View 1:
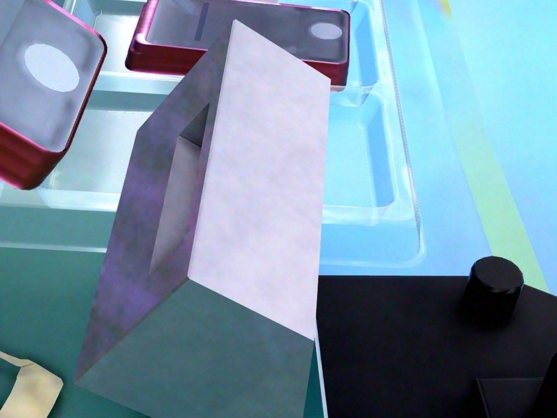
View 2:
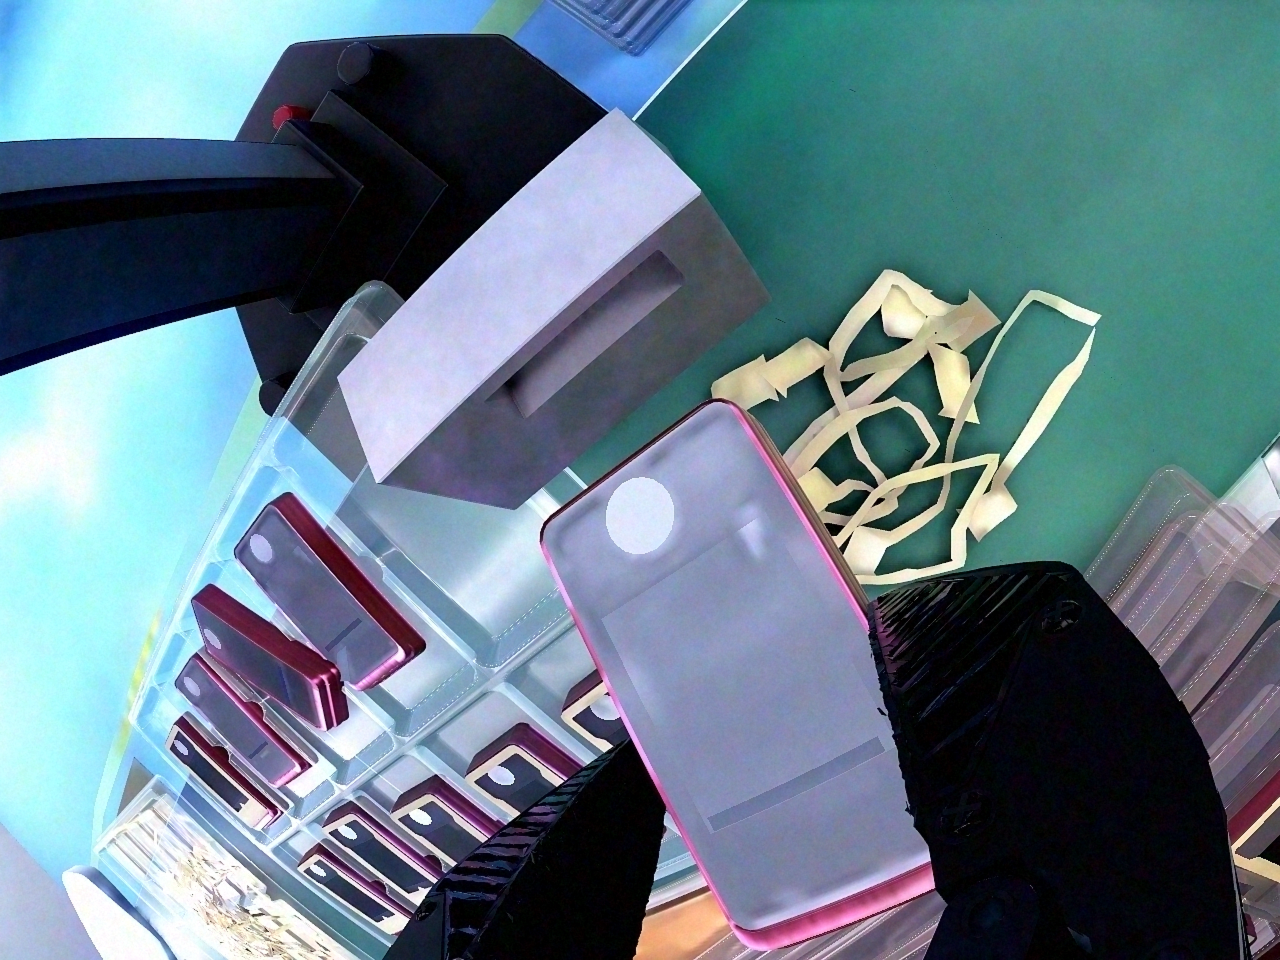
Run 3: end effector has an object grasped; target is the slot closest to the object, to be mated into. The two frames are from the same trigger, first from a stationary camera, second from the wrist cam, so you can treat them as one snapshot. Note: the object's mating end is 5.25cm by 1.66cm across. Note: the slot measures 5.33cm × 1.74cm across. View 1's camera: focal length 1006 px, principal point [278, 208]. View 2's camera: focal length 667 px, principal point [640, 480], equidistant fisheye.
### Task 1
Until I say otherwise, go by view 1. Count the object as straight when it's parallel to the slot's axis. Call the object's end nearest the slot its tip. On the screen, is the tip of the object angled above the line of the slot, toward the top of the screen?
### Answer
No

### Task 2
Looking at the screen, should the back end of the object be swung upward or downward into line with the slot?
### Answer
downward

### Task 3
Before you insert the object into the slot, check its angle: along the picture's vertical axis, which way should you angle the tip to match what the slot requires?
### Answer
Up

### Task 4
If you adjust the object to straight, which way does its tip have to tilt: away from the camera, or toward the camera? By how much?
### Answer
Away from the camera, 2 degrees

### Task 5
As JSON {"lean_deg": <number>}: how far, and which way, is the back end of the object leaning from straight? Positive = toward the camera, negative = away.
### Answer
{"lean_deg": -2}

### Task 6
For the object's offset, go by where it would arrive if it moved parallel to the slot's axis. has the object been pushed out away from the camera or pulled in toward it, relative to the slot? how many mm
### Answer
pushed out away from the camera, 6 mm

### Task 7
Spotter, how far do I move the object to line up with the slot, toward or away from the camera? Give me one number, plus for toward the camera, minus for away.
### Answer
+6 mm

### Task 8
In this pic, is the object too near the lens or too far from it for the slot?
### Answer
Too far

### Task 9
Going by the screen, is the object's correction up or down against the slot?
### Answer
The correction is down on the screen.

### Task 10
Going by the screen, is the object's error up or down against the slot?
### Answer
The error is up on the screen.
